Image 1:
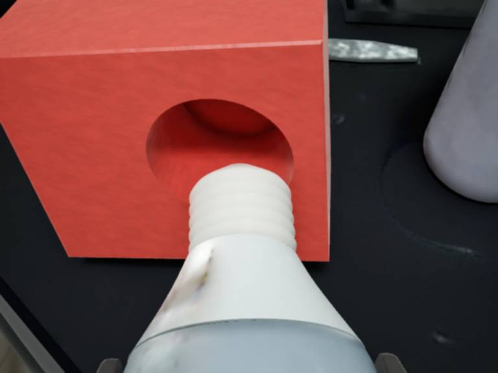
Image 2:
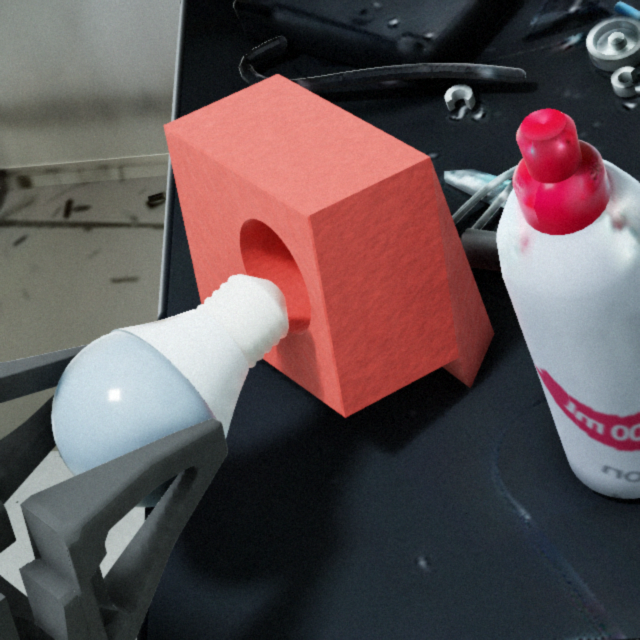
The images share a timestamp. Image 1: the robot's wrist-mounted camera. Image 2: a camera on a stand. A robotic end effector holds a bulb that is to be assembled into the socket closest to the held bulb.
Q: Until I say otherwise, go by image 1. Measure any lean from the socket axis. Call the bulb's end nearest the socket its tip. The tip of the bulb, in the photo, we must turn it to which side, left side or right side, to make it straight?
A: right

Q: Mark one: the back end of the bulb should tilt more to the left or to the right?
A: left

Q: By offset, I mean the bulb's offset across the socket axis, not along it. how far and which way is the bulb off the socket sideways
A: 6.0 mm right

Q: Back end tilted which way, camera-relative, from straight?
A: Away from the camera.

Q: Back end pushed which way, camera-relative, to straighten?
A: Toward the camera.
